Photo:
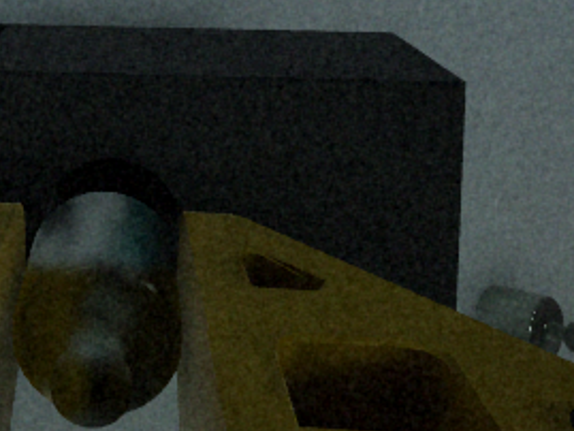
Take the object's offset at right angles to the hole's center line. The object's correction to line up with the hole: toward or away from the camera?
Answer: Away
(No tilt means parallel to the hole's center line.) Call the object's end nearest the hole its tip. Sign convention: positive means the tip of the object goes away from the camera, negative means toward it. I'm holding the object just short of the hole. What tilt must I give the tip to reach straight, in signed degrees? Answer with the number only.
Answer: 5
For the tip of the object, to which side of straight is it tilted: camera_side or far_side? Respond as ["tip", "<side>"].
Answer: ["tip", "camera_side"]
